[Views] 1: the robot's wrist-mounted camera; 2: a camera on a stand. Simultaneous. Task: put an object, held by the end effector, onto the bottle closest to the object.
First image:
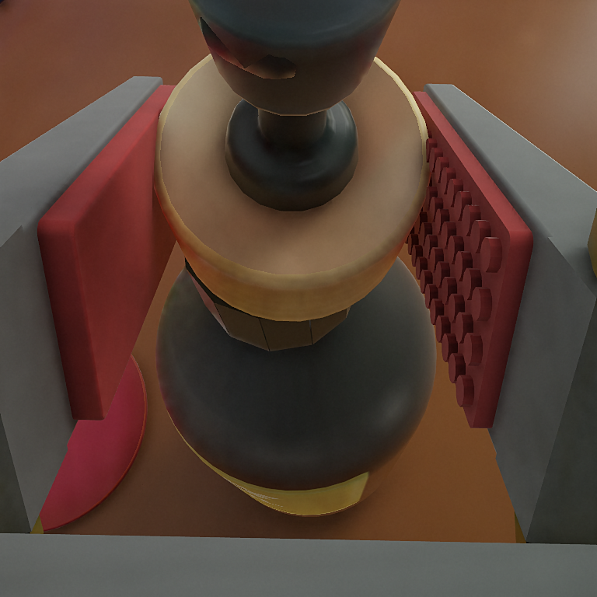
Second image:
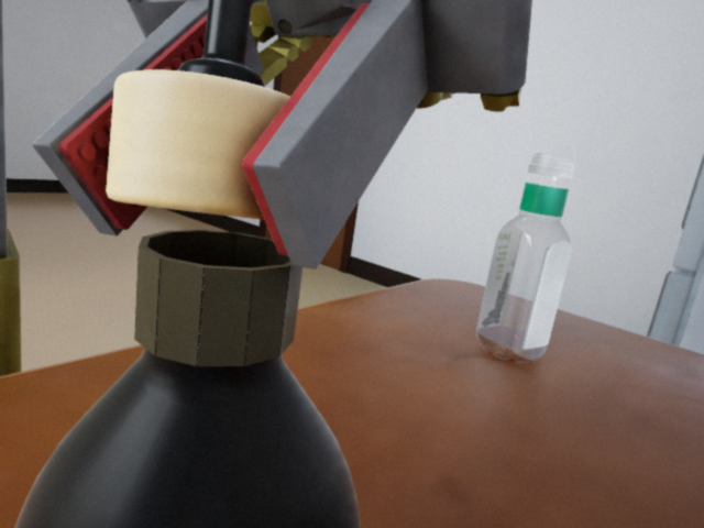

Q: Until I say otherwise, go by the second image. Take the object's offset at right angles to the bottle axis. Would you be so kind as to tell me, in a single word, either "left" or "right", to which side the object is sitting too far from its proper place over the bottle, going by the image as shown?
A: left
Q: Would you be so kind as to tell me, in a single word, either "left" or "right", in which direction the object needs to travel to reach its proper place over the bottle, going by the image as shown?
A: right
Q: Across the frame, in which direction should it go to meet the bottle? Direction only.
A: right
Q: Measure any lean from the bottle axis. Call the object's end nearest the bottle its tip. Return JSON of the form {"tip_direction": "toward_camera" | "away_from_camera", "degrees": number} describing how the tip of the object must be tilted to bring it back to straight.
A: {"tip_direction": "away_from_camera", "degrees": 9}
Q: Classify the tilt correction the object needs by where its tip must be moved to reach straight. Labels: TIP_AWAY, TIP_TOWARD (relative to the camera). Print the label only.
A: TIP_AWAY
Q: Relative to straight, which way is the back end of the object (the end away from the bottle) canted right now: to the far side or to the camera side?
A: Far side
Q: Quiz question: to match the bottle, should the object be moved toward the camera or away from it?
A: Toward it
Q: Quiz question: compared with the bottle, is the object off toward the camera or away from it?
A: Away from it
